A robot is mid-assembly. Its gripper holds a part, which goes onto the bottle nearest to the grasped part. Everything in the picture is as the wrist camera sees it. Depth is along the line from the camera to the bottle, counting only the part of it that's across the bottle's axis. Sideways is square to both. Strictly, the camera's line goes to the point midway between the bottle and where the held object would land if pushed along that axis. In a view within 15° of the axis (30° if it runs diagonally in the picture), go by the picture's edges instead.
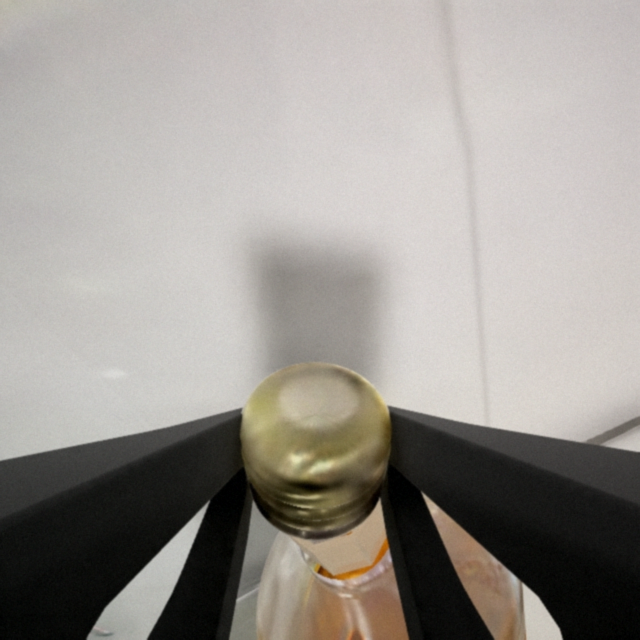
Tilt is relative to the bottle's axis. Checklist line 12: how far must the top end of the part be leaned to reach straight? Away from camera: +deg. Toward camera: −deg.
12°
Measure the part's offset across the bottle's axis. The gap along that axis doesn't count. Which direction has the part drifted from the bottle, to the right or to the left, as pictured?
It has drifted to the right.
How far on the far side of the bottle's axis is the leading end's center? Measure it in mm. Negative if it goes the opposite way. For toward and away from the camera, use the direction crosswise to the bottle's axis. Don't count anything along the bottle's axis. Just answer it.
+2
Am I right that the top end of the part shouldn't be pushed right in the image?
Yes
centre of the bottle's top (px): [326, 493]
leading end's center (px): [316, 466]
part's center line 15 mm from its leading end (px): [318, 426]
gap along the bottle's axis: 8 mm
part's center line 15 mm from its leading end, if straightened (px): [291, 427]
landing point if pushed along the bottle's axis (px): [327, 483]
